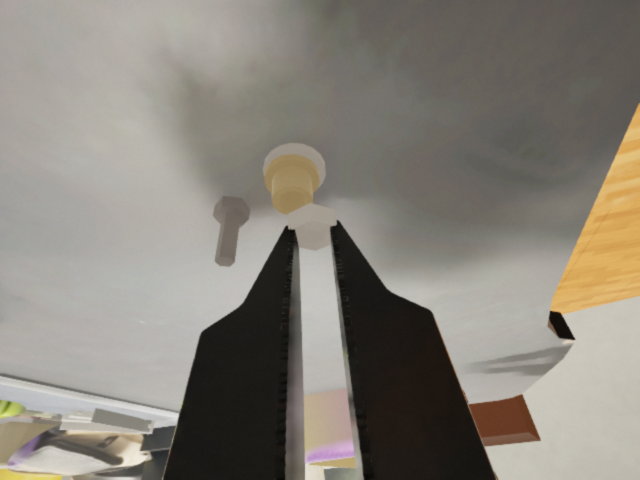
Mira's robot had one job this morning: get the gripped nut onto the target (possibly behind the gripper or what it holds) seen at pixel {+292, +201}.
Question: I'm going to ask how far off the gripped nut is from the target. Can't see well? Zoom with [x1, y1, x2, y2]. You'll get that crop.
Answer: [250, 110, 400, 260]
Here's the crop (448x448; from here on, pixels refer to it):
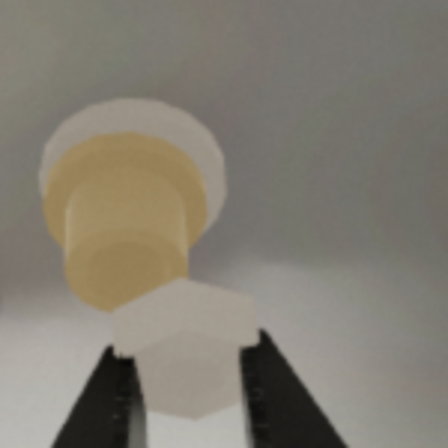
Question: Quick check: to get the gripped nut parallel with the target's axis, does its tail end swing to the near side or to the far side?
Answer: near side
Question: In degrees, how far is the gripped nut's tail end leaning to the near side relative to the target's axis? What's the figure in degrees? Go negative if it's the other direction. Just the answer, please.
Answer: -4
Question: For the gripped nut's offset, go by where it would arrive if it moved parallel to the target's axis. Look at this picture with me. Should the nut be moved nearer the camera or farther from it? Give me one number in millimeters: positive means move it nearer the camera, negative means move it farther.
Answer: +3.8 mm
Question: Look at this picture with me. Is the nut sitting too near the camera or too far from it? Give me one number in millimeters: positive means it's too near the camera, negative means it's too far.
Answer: -3.8 mm
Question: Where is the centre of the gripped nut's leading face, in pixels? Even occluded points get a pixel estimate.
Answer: x=186, y=327
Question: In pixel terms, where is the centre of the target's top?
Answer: x=127, y=273
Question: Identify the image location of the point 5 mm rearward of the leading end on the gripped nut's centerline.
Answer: x=190, y=378
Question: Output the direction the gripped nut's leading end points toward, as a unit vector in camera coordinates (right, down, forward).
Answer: [-0.07, -0.84, 0.54]
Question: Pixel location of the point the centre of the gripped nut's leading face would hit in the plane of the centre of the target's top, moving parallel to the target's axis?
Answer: x=185, y=303
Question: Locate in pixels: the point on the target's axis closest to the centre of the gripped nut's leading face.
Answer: x=127, y=298
